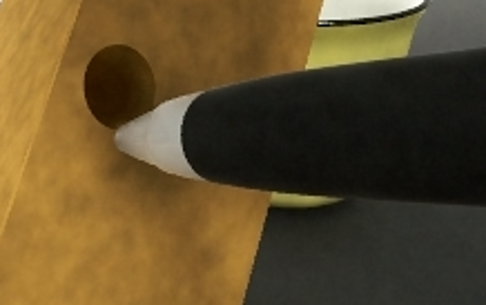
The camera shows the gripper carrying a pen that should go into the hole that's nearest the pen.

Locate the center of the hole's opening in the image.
(120, 87)

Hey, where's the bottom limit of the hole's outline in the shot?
(124, 130)

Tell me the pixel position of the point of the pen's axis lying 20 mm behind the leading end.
(227, 135)

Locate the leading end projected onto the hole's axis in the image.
(124, 86)

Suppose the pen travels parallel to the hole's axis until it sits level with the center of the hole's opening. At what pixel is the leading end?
(122, 138)

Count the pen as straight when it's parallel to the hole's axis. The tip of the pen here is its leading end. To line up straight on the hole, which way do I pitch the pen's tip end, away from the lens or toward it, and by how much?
Toward the lens, 1.8°
